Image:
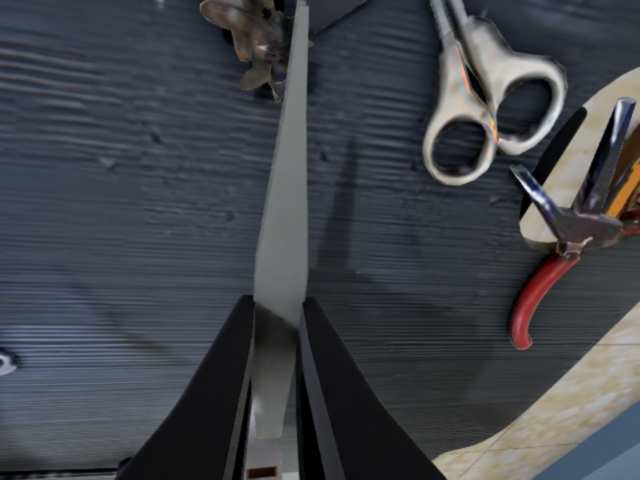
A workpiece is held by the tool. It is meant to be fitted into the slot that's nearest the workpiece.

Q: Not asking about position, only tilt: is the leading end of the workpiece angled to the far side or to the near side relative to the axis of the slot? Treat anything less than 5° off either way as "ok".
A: ok
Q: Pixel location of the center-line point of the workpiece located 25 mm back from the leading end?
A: (270,393)
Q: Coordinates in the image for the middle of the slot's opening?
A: (261,472)
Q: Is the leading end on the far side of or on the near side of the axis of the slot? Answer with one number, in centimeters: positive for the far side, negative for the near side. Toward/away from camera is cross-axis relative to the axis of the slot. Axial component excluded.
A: -0.4
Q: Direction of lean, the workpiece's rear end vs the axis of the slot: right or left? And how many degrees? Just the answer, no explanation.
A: Left, 1°
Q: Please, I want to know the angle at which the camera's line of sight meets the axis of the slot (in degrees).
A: 20°
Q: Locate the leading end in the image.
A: (267,435)
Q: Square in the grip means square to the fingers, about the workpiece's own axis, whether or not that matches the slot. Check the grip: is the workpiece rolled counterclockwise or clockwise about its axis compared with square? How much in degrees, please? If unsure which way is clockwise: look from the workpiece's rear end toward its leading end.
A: Counterclockwise, 1°
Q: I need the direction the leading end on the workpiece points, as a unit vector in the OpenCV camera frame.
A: [-0.12, 0.78, 0.61]
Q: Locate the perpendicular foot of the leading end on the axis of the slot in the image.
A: (266,423)
